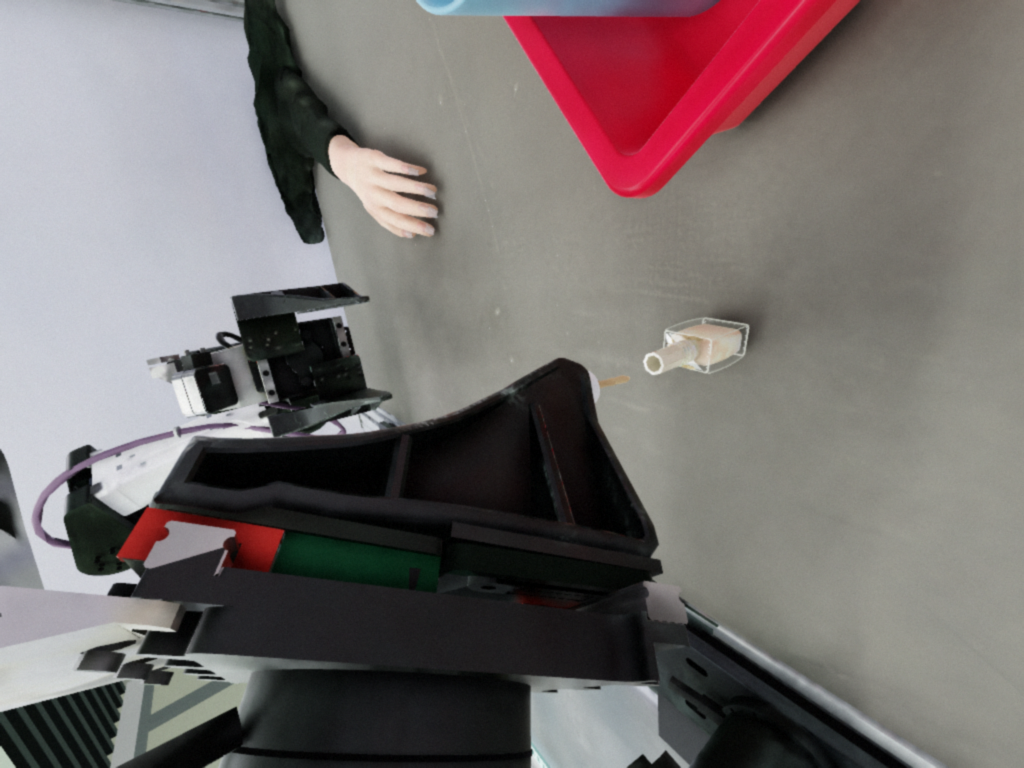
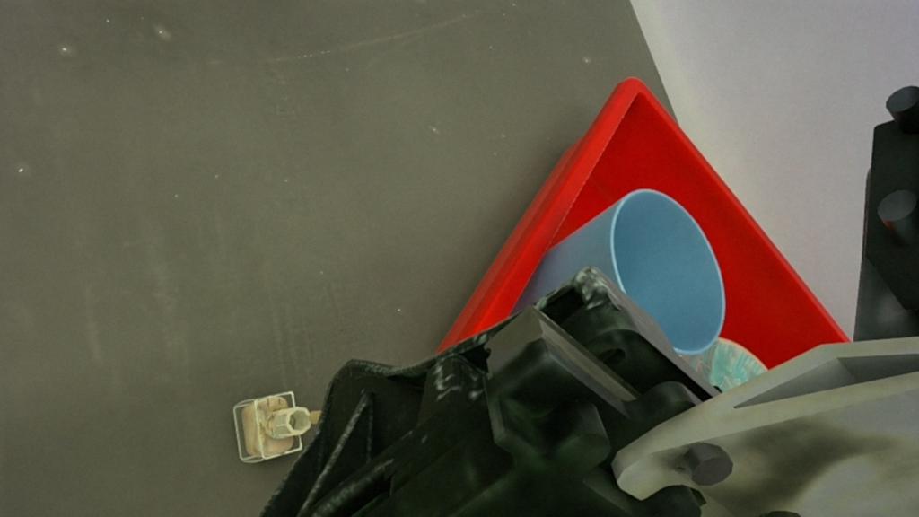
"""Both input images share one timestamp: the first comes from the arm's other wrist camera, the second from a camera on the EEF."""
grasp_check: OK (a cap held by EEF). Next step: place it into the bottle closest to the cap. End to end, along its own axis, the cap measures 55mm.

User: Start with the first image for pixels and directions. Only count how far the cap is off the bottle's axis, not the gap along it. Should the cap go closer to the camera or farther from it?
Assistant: Closer
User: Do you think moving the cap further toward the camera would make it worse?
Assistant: No
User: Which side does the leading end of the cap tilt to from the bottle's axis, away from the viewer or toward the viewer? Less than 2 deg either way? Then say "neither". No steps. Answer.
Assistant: Away
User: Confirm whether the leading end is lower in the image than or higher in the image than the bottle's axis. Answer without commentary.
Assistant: Lower
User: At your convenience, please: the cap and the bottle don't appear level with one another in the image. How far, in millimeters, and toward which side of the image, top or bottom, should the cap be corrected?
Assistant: Toward the top, 2 mm
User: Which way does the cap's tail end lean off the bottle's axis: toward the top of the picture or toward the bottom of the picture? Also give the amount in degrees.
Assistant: Up, 5.7 deg
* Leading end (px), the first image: (628, 377)
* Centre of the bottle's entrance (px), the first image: (653, 363)
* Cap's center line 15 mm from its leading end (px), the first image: (605, 383)
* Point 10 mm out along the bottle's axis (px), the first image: (640, 369)
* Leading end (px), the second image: (310, 418)
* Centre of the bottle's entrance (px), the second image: (298, 420)
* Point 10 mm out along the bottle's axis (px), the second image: (307, 418)
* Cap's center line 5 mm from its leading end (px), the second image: (316, 417)
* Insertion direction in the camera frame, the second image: [-0.56, 0.29, 0.77]
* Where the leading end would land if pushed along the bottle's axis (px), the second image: (294, 421)
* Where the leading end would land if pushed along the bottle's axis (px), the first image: (653, 367)
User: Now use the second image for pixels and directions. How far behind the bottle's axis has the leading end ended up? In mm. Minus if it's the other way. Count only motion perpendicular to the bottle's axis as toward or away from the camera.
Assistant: -2
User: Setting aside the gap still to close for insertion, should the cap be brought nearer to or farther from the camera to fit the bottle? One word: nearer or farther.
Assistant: farther
